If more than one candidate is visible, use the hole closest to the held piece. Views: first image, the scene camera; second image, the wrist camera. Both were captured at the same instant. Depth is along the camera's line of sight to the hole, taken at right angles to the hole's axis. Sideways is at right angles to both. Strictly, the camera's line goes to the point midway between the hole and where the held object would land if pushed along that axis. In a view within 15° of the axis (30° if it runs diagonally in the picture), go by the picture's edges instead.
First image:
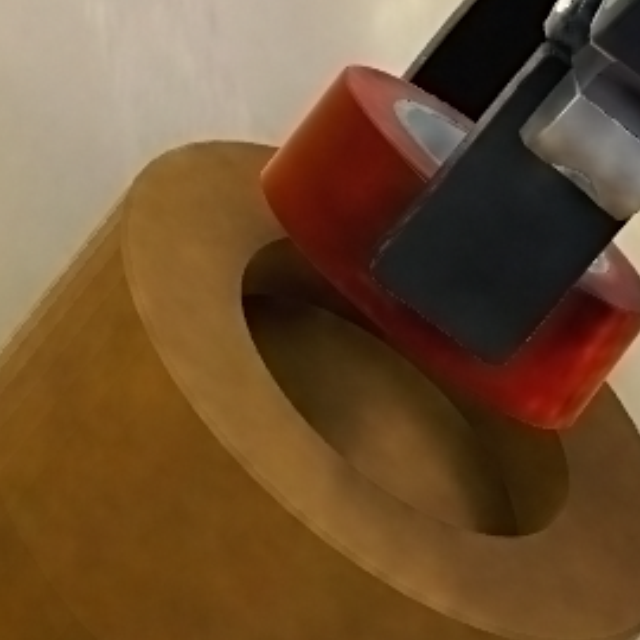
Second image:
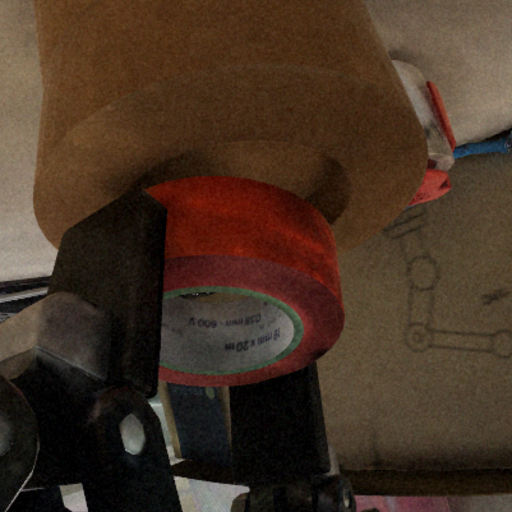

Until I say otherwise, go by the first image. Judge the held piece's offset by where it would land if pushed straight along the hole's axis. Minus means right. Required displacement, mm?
-6 mm

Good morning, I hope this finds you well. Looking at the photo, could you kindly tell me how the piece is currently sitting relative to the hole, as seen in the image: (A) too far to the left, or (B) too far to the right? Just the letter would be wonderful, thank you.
A

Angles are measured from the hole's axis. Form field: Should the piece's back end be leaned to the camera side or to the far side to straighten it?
The back end should be leaned 15° to the camera side.

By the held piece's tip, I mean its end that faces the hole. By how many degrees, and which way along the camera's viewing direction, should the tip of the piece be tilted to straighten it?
15° away from the camera
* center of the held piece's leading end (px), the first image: (414, 298)
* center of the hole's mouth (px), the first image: (407, 382)
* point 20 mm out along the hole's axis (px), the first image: (496, 279)
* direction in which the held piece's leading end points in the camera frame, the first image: [-0.62, 0.76, 0.20]
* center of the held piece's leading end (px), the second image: (216, 261)
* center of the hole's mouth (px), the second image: (236, 213)
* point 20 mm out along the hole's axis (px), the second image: (250, 295)
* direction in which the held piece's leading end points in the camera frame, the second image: [-0.01, -0.75, 0.66]
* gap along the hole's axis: 10 mm
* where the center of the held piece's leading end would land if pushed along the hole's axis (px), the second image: (210, 221)
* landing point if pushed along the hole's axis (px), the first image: (370, 350)

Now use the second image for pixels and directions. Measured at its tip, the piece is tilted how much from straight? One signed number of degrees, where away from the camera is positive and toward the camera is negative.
+14°

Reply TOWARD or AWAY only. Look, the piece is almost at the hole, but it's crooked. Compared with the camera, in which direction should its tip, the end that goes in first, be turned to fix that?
TOWARD

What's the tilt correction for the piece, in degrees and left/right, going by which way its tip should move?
5° left

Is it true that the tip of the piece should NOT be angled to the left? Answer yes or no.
no
